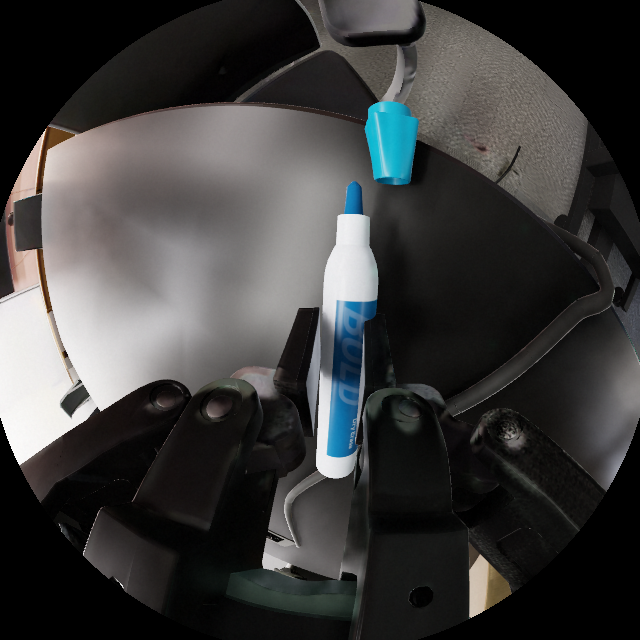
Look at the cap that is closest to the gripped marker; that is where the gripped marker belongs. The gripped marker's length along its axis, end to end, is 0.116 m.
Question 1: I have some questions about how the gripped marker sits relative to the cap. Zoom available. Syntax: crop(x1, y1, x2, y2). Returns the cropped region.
crop(260, 90, 470, 300)
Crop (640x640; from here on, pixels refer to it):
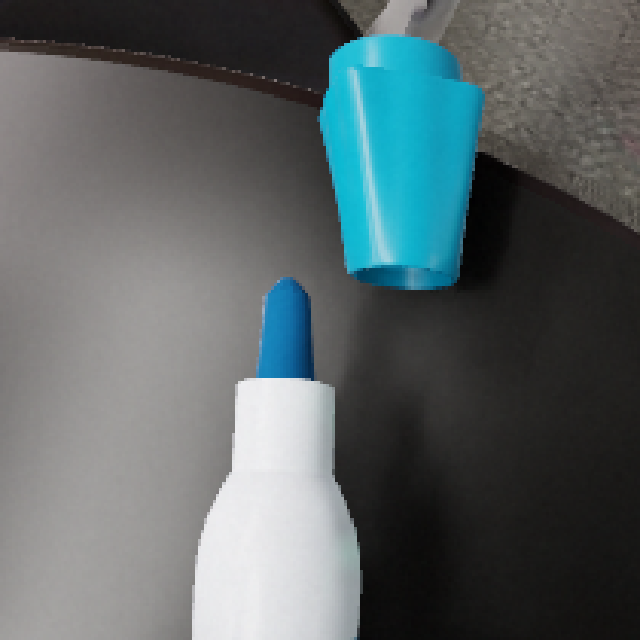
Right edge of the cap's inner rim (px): (452, 282)
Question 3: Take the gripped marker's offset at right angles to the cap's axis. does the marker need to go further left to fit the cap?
no
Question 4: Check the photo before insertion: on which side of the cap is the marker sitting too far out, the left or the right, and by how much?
The left, 12.4 mm
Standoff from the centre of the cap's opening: 2.0 mm
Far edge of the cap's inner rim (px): (399, 287)
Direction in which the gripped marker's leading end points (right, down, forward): [0.03, -0.96, -0.26]
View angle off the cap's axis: 77°
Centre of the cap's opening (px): (403, 278)
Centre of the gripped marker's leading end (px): (287, 280)
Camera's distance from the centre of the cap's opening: 8.3 cm
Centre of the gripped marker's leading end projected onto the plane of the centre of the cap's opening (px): (287, 262)
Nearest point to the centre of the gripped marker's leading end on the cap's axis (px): (403, 294)
